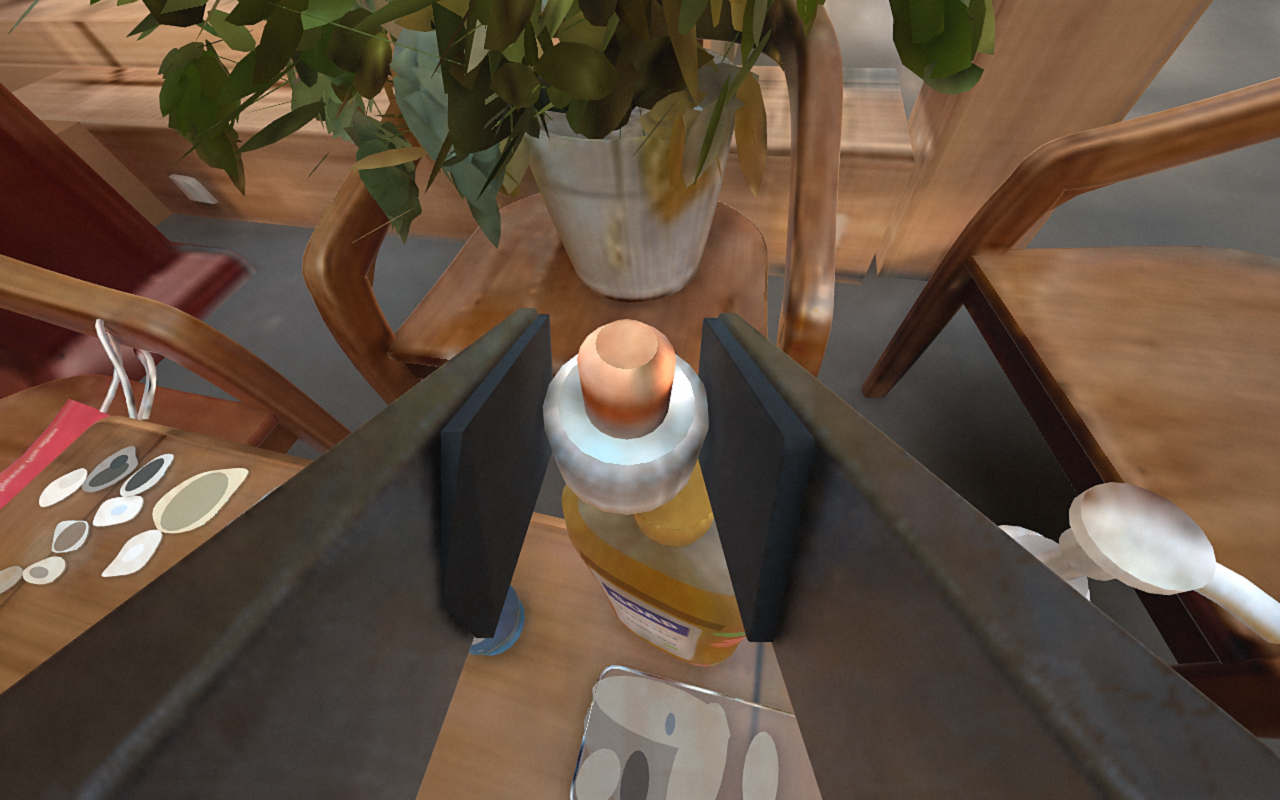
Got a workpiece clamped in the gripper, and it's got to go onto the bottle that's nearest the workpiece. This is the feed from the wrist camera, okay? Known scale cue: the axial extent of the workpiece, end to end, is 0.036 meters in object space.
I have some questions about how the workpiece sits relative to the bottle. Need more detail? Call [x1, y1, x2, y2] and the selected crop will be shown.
[430, 220, 860, 650]
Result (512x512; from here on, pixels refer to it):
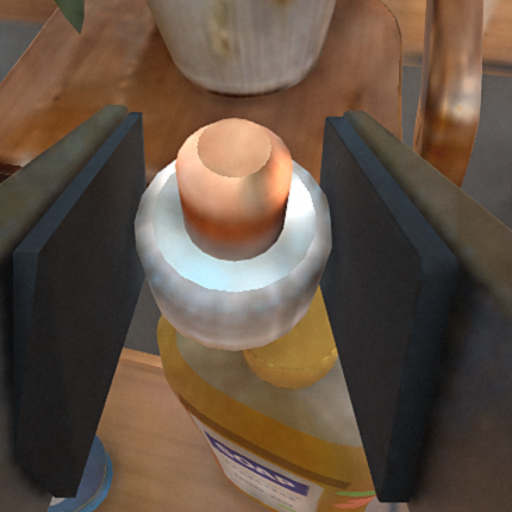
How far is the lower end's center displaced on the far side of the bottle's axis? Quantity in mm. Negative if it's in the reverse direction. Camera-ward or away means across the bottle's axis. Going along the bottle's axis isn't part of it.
-2
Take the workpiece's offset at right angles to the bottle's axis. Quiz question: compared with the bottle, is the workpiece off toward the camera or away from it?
Toward it
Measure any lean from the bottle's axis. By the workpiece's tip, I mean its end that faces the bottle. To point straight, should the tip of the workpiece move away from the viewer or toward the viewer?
toward
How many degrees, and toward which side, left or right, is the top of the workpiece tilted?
5 degrees, right
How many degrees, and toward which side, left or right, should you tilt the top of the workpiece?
5 degrees, left
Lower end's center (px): [234, 267]
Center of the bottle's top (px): [290, 314]
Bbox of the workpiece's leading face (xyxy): [150, 196, 318, 350]
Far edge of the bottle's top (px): [285, 266]
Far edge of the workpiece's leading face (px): [230, 195]
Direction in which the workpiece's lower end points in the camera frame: [-0.03, 0.50, 0.86]
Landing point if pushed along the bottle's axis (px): [245, 327]
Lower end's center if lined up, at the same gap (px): [290, 251]
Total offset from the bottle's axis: 11 mm
